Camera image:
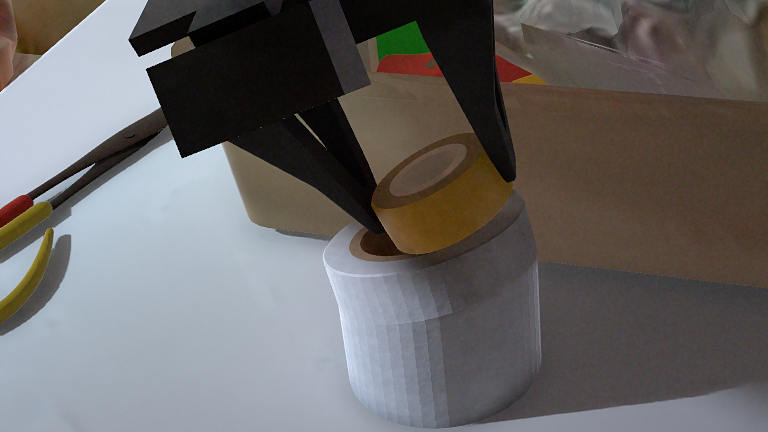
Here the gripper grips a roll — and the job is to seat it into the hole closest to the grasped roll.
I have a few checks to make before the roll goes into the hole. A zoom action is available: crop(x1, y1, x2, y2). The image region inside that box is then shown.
crop(360, 100, 690, 430)
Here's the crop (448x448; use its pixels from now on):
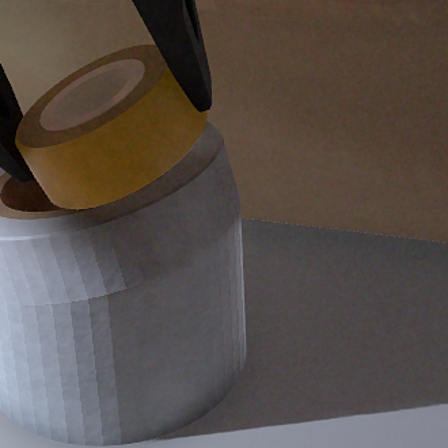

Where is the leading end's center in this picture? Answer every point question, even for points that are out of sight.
(129, 156)

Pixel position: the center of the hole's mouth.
(84, 171)

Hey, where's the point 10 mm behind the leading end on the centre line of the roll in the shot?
(109, 123)

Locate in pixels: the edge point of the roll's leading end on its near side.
(142, 191)

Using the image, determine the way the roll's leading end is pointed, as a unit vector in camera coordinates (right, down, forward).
[0.49, 0.79, 0.36]

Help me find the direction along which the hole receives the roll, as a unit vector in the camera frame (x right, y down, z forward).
[0.29, 0.90, 0.33]

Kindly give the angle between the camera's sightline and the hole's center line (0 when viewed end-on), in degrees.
70

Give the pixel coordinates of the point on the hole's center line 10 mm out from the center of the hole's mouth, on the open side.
(72, 135)

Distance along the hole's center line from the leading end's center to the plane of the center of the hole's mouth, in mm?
8.1 mm

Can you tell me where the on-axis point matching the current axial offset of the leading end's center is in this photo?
(75, 142)

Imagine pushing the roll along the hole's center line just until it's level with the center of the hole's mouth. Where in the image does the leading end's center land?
(138, 186)

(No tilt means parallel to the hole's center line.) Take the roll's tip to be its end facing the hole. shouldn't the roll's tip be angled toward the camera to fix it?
yes

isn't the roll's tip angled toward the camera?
no

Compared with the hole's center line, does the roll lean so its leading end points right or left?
right

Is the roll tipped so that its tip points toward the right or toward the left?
Its tip points toward the right.

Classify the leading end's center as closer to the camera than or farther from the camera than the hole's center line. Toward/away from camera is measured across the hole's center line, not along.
closer

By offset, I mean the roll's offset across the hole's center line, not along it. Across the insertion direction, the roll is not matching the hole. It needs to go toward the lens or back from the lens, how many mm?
Back from the lens, 21.2 mm.
